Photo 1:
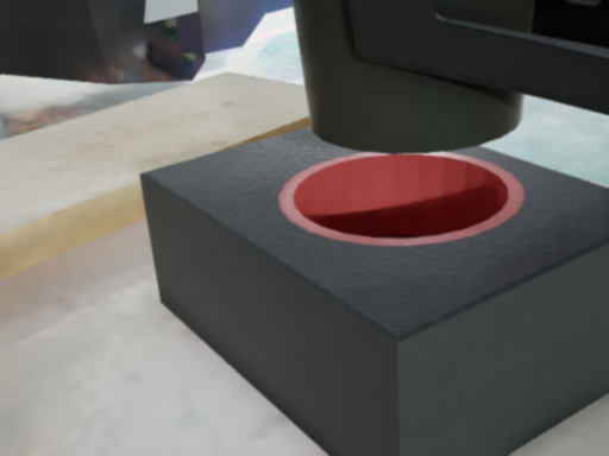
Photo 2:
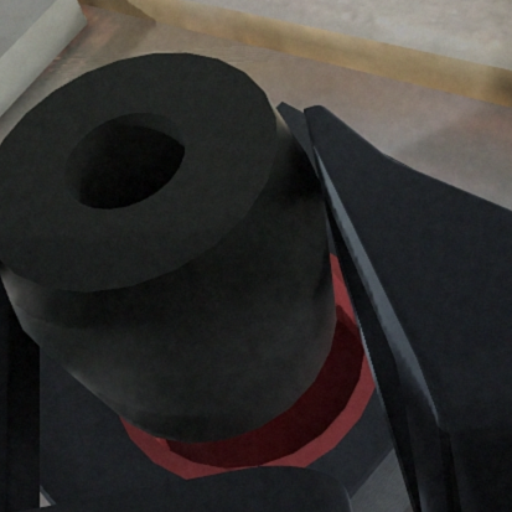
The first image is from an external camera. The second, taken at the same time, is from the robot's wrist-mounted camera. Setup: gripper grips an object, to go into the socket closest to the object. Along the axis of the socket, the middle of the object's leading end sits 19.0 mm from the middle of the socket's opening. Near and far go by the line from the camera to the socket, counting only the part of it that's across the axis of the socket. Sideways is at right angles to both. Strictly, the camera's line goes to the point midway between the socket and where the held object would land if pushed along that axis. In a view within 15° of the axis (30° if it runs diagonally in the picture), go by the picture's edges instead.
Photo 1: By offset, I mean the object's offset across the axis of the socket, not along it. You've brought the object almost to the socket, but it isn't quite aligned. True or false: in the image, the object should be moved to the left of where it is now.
True

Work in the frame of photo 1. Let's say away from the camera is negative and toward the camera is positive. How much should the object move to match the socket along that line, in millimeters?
-2 mm

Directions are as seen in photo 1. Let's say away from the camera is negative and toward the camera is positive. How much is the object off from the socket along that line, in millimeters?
+2 mm
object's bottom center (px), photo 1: (414, 118)
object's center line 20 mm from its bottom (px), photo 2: (178, 262)
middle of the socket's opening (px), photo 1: (399, 191)

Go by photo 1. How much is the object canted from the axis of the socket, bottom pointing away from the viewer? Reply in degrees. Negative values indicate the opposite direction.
0

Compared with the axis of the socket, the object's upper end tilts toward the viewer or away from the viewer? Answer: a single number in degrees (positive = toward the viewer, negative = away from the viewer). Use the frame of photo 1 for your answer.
0

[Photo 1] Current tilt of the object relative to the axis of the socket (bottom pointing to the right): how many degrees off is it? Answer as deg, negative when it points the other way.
1
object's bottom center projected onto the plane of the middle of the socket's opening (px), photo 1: (414, 194)
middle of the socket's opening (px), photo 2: (241, 347)
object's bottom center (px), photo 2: (209, 321)
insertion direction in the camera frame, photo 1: [0.07, 0.90, 0.43]
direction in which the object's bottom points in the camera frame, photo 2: [0.24, 0.57, 0.79]
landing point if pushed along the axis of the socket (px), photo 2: (233, 364)
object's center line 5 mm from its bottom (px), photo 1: (413, 97)
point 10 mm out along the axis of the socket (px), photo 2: (229, 324)
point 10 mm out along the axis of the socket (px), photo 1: (398, 152)

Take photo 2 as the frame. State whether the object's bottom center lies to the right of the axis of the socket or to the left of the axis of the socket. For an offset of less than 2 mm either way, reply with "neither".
left

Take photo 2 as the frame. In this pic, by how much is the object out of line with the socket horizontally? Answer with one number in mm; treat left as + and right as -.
+3 mm
